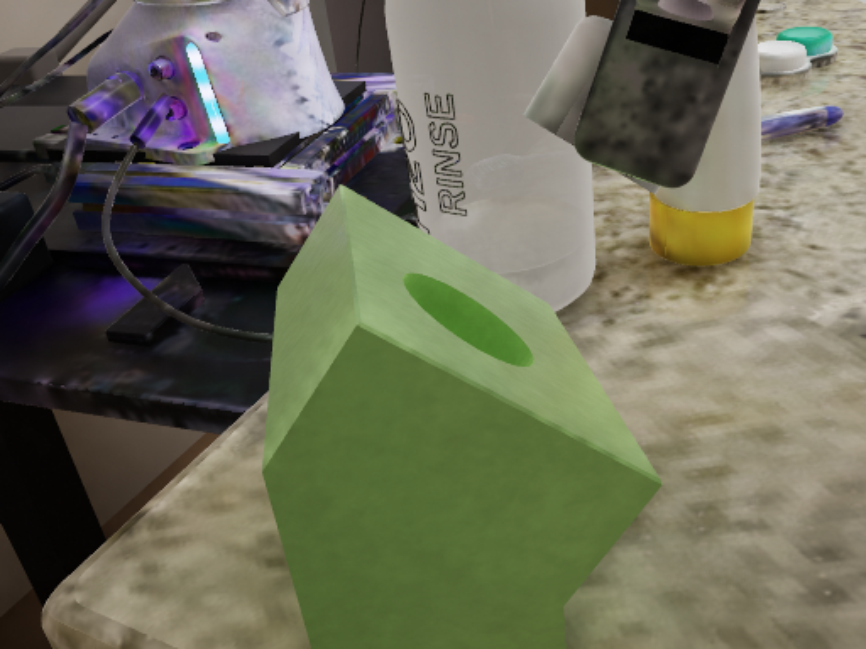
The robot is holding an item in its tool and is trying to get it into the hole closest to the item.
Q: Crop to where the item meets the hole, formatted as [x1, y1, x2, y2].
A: [310, 110, 750, 550]
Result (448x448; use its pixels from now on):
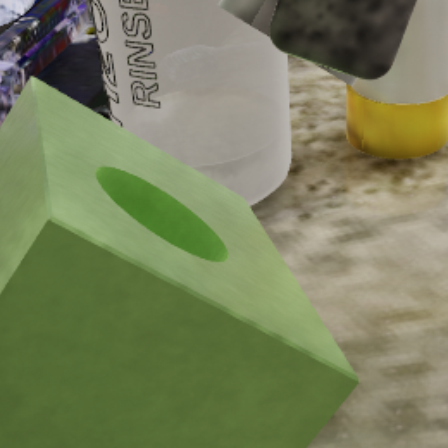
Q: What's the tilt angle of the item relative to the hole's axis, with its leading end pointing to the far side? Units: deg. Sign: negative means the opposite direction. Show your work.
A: If it were straight, the item would be seen about 88° from end-on
It's seen about 90° from end-on
Its rear end leans 90 - 88 = 2° to the far side, so its leading end points to the near side
So: -2
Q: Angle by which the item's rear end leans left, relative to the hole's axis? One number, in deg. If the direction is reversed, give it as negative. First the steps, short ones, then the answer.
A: Leading end at (284, 46)
10 mm back along its center line: (312, 0)
If it were straight, that would be at (314, 1)
The difference has a component of 2.6 px left
At about 5.19 px/mm, that's 2.6 / 5.19 = 0.5 mm
Its rear end leans asin(0.5 / 10) = 3° that way, so its leading end points right
So: 3
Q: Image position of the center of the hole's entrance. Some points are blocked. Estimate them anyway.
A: (162, 212)
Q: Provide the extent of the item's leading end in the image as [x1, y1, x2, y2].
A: [217, 5, 352, 86]
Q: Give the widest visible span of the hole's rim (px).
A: 158 px
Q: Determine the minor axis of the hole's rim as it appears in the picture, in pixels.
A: 40 px
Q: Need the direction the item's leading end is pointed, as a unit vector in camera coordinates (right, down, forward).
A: [-0.50, 0.83, 0.24]
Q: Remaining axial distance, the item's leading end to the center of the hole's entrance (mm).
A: 41.0 mm
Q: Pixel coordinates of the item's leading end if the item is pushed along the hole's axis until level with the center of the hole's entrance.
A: (169, 213)
